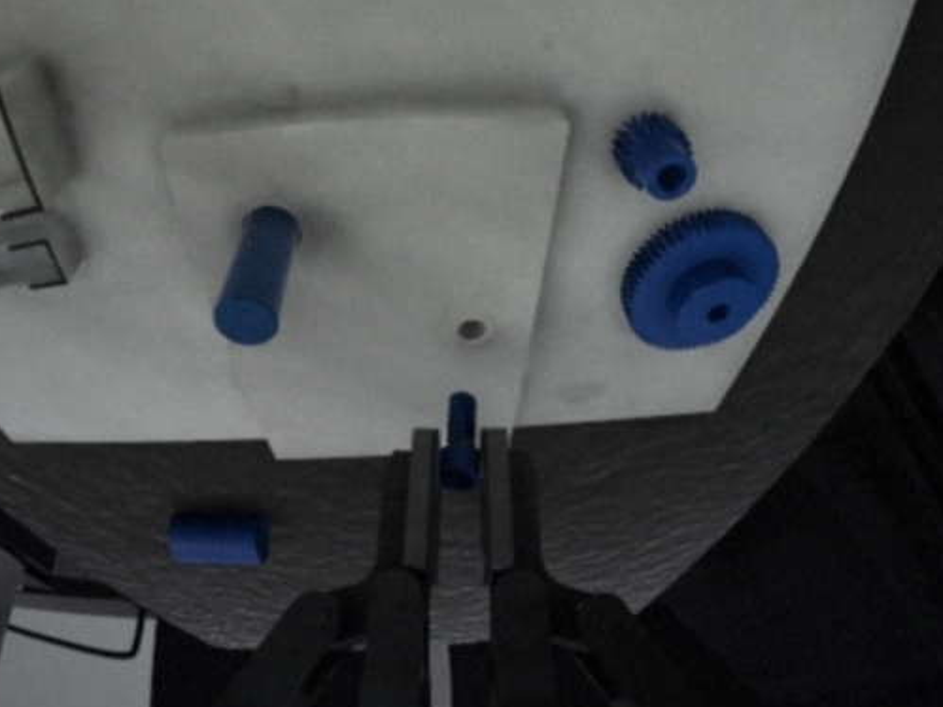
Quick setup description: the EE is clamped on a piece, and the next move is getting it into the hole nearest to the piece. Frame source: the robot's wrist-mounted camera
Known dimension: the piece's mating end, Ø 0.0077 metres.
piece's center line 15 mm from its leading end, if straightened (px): (467, 443)
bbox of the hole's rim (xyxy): [458, 320, 485, 340]
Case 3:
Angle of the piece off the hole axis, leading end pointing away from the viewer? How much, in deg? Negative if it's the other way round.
2
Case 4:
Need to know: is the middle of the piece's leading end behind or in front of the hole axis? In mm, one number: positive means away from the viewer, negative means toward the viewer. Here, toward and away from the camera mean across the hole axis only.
-3
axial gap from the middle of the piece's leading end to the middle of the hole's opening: 30 mm
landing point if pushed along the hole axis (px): (454, 326)
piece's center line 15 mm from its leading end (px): (460, 443)
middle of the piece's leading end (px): (462, 399)
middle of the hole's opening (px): (471, 330)
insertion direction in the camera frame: [-0.12, -0.76, 0.63]
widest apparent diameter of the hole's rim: 27 px
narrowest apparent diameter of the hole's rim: 19 px
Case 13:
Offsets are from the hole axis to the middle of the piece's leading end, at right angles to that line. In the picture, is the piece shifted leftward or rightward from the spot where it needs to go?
It's shifted leftward.
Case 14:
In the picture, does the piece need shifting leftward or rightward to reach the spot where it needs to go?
It needs shifting rightward.
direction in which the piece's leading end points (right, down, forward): [0.01, -0.75, 0.66]
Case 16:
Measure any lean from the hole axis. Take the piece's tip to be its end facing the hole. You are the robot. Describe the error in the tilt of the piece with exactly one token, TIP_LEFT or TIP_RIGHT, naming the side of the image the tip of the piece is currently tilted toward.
TIP_RIGHT
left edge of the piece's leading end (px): (448, 400)
